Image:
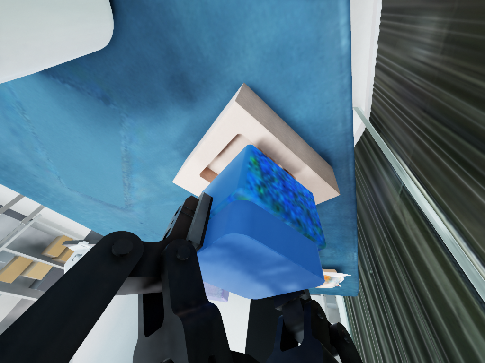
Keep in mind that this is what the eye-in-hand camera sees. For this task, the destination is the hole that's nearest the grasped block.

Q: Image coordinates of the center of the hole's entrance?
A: (245, 177)
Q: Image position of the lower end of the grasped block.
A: (254, 194)
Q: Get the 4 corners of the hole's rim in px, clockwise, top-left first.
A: (239, 131), (297, 179), (249, 206), (198, 175)
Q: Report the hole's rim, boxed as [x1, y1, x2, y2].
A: [198, 131, 297, 206]
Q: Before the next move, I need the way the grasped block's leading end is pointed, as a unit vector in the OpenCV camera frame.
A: [0.12, -0.65, 0.75]
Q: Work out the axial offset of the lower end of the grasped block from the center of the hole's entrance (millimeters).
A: 22.6 mm
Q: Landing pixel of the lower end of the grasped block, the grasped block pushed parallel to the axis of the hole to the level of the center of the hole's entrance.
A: (257, 174)
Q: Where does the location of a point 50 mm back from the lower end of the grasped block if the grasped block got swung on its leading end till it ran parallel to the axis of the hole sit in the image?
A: (244, 258)
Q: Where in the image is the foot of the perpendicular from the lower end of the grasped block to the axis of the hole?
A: (241, 196)
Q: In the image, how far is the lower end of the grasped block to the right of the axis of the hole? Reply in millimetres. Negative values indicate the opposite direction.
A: 10.1
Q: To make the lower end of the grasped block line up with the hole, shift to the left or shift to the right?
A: left
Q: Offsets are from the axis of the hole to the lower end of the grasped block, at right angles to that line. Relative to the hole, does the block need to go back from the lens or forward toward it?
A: Back from the lens, 6.1 mm.
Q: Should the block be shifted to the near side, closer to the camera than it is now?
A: No
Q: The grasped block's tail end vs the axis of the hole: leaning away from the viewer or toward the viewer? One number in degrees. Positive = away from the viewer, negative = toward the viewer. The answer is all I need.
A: -6
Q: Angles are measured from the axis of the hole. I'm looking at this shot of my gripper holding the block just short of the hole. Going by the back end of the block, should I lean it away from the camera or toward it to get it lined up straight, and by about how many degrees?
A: Away from the camera, 6°
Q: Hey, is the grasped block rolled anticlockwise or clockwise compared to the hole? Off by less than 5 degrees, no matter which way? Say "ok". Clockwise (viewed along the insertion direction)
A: ok
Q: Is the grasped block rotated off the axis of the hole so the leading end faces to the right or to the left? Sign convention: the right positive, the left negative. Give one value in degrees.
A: -2
